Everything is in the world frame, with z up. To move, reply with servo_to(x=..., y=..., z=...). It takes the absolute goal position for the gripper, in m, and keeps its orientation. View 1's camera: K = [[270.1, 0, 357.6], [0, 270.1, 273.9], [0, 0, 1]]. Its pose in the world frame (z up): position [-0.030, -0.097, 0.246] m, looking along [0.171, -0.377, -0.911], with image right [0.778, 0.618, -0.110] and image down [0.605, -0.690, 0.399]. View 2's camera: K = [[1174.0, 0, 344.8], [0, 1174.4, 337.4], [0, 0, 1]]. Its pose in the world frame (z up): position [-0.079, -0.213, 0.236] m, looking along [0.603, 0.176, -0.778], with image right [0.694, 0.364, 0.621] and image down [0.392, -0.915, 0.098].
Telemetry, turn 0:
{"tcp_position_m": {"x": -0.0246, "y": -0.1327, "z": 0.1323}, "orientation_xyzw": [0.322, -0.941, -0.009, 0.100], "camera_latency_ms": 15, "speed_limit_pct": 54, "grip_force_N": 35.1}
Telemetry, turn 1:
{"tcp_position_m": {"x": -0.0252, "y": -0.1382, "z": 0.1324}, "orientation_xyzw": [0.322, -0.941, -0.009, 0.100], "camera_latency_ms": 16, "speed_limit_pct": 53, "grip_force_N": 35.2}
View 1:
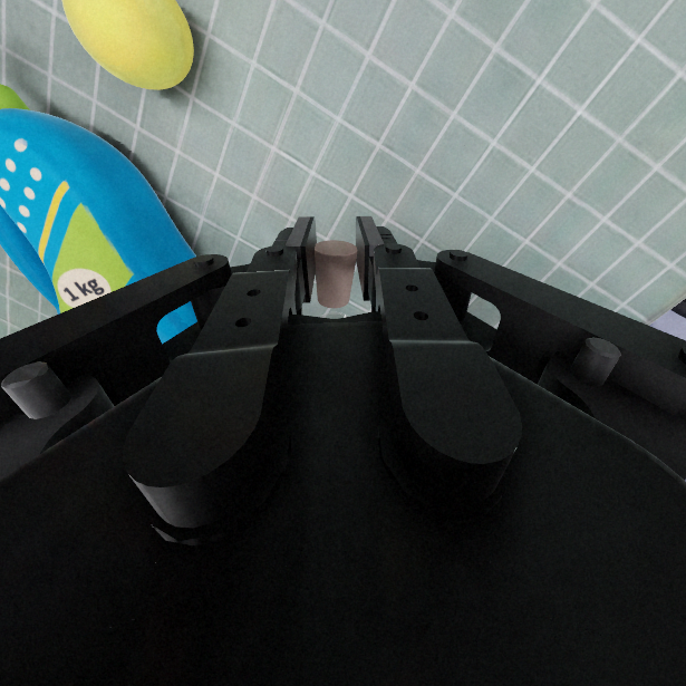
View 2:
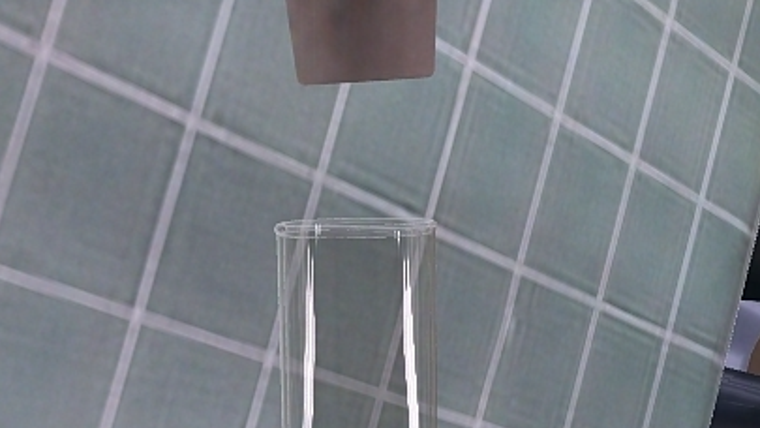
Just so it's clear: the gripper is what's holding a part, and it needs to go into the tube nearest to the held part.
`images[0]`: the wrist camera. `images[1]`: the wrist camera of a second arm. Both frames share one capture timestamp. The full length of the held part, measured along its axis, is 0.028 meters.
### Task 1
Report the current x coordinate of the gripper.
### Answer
-0.0252
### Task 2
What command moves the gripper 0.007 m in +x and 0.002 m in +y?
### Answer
servo_to(x=-0.0182, y=-0.1362, z=0.1324)
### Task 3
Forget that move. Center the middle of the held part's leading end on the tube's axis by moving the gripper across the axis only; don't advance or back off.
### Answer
servo_to(x=-0.0228, y=-0.1368, z=0.1266)
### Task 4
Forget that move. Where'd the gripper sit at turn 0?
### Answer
{"x": -0.0246, "y": -0.1327, "z": 0.1323}
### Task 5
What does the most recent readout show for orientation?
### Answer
[0.322, -0.941, -0.009, 0.100]
